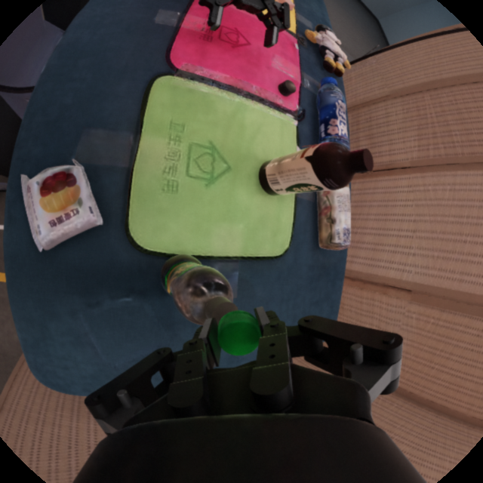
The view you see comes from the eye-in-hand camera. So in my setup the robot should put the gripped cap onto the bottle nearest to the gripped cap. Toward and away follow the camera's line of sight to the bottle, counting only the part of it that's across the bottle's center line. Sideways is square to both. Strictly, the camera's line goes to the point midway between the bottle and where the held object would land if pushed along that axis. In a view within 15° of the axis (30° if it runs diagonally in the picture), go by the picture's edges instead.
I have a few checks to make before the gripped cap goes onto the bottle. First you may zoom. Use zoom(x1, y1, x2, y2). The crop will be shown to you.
zoom(190, 280, 290, 380)
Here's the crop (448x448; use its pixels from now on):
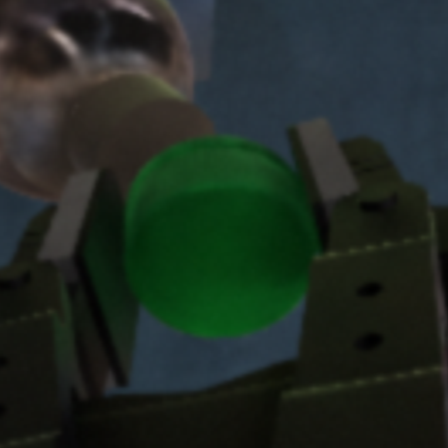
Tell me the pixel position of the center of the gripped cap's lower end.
(216, 212)
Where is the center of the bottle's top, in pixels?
(158, 160)
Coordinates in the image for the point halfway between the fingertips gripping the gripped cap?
(213, 214)
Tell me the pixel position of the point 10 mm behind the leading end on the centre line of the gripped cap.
(219, 243)
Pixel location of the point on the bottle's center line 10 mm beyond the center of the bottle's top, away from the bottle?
(183, 181)
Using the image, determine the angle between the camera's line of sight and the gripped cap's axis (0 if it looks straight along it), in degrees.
30
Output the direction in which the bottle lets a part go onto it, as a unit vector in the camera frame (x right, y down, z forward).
[-0.50, -0.09, 0.86]
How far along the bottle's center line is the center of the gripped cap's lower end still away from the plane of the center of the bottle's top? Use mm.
23 mm
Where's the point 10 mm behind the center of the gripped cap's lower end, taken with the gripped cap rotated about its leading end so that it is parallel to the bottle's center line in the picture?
(246, 238)
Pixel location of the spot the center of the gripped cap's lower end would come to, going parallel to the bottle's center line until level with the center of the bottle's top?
(156, 161)
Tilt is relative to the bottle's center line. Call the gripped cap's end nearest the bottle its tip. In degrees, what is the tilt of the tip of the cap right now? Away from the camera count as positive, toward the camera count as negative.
+17°
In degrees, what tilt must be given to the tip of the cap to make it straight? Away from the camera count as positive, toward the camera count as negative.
-17°
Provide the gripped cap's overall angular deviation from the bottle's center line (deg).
26
